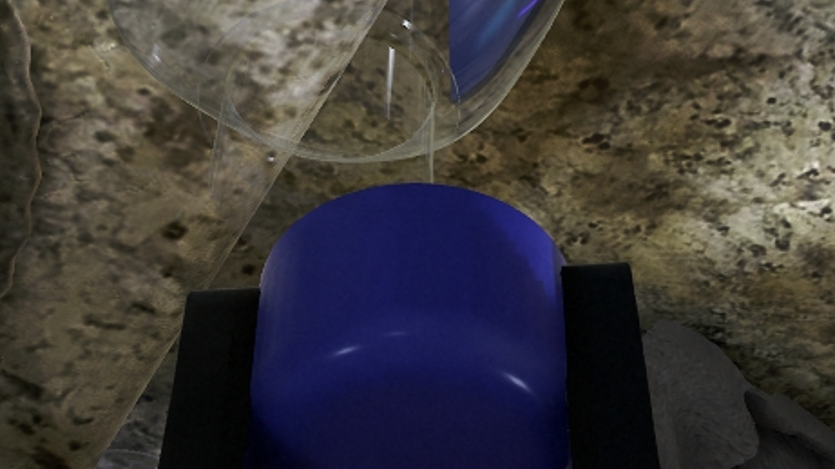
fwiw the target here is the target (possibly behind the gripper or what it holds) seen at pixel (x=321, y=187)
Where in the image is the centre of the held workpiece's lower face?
(416, 297)
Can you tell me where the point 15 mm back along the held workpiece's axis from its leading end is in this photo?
(414, 415)
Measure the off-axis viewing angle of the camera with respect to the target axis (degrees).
42
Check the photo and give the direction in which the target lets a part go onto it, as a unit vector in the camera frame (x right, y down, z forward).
[-0.03, -0.64, 0.76]
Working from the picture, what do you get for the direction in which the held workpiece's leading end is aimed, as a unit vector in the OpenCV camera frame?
[-0.03, -0.63, 0.77]
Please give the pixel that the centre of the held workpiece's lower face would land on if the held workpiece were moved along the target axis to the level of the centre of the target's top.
(419, 162)
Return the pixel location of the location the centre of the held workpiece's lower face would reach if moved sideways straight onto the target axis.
(307, 323)
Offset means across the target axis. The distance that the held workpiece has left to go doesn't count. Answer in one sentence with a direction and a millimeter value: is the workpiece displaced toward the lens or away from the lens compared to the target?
It is displaced 4.7 mm toward the lens.
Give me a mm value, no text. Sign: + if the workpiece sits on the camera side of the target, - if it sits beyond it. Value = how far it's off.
4.7
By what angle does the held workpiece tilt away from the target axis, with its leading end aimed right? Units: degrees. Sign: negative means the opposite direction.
0
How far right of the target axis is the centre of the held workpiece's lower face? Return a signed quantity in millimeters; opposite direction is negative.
+10.8
